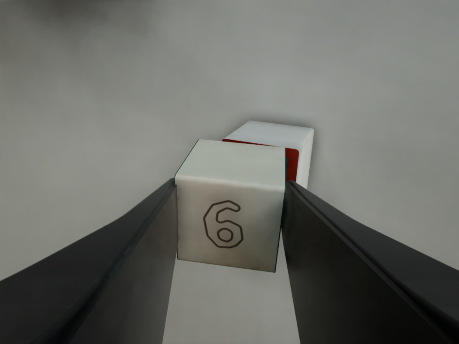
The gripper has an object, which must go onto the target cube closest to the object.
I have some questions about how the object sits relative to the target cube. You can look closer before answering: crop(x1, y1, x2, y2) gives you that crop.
crop(140, 80, 340, 280)
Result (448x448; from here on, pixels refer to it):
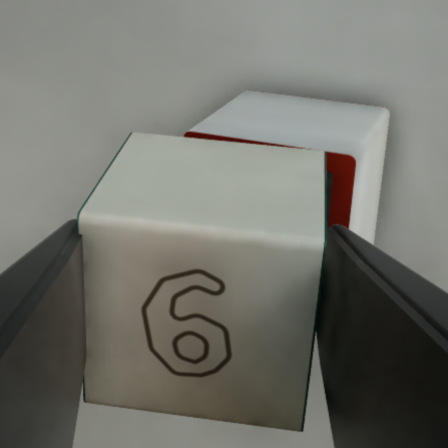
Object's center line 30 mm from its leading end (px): (194, 331)
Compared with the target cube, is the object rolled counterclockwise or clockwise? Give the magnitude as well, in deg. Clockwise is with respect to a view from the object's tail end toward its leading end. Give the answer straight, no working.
Clockwise, 2°
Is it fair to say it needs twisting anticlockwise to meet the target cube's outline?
Yes
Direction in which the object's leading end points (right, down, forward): [0.15, -0.43, 0.89]
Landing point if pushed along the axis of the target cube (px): (239, 207)
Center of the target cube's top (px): (261, 225)
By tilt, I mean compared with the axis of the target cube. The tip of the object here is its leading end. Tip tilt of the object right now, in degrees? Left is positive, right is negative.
+14°
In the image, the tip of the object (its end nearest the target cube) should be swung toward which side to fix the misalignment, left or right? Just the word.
right
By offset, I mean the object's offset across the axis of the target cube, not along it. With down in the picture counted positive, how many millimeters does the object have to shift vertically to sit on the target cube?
3 mm
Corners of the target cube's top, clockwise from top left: (182, 129), (357, 155), (339, 320), (179, 284)
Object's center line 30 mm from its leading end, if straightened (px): (140, 311)
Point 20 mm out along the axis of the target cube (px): (218, 276)
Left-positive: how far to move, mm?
-4 mm
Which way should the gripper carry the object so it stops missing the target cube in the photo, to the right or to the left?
It should carry it to the right.
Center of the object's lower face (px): (223, 224)
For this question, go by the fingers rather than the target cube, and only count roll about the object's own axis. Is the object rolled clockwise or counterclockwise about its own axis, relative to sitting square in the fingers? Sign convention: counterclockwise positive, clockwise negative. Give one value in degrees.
0
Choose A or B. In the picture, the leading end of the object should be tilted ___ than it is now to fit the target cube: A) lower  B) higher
A
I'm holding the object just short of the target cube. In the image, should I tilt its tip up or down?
Down
